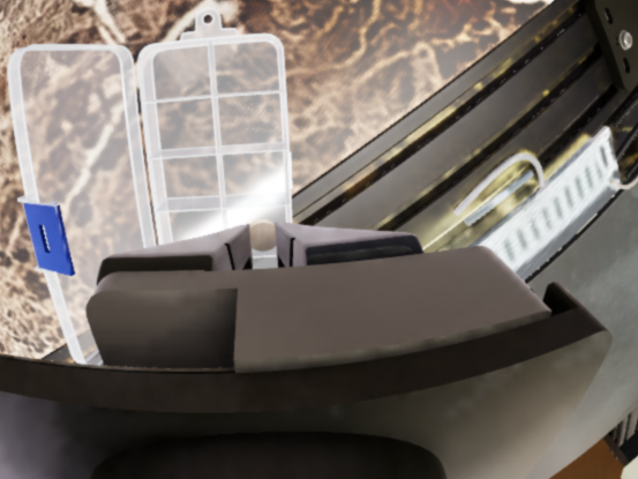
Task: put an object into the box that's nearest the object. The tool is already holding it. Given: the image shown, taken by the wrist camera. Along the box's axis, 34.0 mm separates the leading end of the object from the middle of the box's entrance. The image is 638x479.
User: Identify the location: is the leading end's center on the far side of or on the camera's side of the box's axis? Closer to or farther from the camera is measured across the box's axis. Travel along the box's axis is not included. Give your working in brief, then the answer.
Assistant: Leading end at (262, 232), box at (254, 179)
Gap along the axis ≈ 34.0 mm
Pushed straight in, it lands at (261, 202)
Its miss has a component of 22.3 px away from the camera
Scale that way ≈ 2.17 px/mm
Offset = 22.3 / 2.17 = 10.3 mm
So: Far side
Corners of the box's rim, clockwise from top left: (217, 155), (287, 150), (289, 203), (222, 207)
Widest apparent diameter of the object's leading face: 33 px
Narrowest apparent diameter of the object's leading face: 28 px
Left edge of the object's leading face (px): (245, 232)
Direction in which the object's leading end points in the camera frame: [-0.01, -0.39, 0.92]
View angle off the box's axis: 15°
